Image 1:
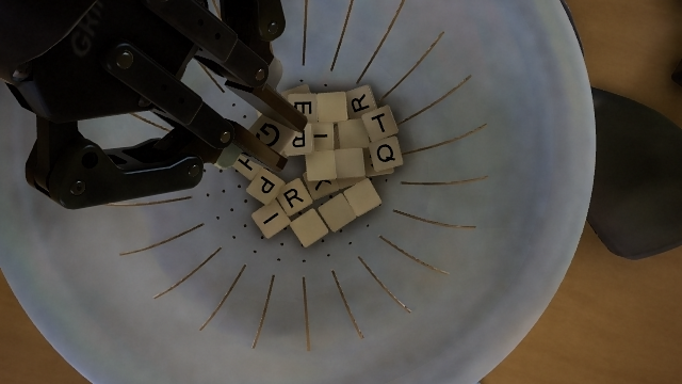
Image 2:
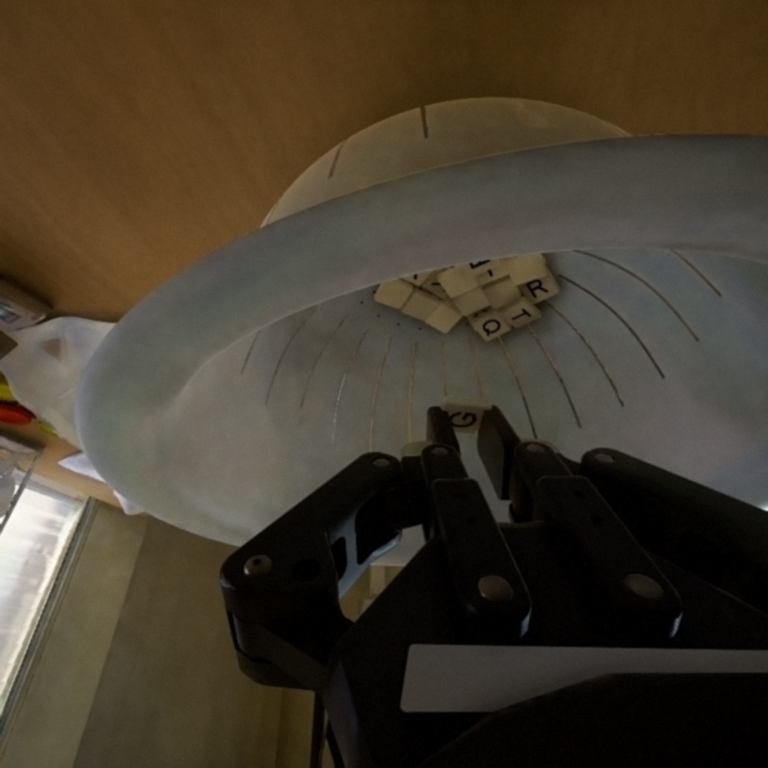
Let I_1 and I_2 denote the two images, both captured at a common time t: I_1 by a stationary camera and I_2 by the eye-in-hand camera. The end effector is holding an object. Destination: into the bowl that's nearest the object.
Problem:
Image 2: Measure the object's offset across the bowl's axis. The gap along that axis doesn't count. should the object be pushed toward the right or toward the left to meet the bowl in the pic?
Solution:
toward the right

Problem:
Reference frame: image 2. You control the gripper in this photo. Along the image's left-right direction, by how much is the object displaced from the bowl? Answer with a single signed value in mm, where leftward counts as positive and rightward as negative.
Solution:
+2.3 mm

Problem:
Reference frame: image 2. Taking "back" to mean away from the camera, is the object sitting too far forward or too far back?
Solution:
too far forward

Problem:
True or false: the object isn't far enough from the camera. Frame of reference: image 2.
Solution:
True

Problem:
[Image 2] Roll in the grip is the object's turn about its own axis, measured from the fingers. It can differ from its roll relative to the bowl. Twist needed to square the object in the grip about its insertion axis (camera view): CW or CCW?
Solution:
CCW

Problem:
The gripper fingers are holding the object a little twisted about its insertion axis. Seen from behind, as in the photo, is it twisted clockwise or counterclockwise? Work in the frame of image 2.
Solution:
Clockwise

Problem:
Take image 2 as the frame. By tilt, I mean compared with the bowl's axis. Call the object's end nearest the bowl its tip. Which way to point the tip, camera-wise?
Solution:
Toward the camera.
